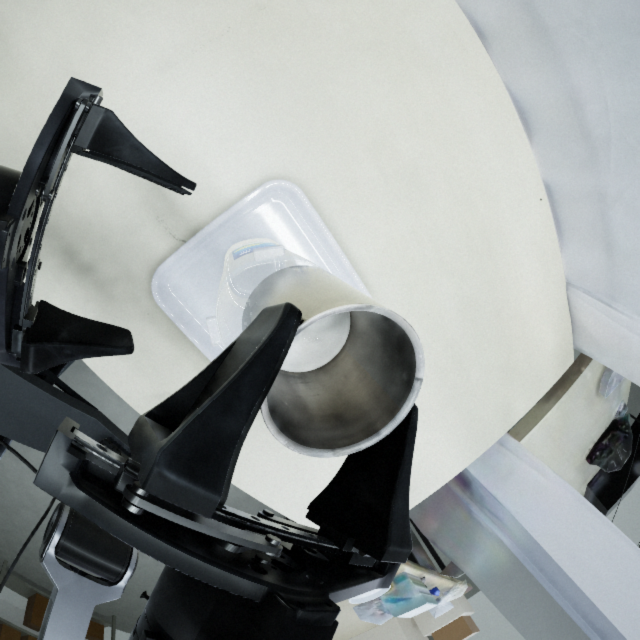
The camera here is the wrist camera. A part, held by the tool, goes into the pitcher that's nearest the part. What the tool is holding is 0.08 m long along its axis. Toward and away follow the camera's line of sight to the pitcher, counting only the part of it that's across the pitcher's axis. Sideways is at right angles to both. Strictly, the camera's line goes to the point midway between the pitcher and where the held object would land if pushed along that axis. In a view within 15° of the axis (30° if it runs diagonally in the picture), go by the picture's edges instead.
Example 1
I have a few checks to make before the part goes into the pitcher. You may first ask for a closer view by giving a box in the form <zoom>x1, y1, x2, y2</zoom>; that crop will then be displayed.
<zoom>150, 170, 460, 480</zoom>
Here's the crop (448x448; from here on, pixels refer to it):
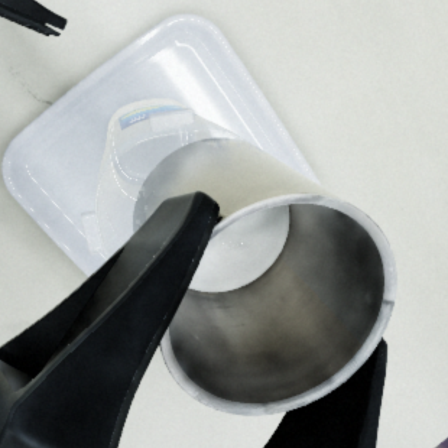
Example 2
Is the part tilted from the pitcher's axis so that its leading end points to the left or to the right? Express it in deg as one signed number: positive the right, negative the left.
-1.1
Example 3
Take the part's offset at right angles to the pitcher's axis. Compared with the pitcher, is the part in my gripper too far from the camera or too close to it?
It's too far from the camera.
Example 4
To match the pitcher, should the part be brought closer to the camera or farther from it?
Closer
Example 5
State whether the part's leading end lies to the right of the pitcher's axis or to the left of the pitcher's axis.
Right
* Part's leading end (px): (216, 219)
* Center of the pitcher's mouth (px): (191, 220)
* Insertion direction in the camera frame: [-0.28, -0.34, 0.90]
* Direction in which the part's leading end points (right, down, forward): [-0.30, -0.33, 0.90]
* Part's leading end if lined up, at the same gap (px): (191, 221)
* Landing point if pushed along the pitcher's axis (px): (215, 219)
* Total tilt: 1.1 deg
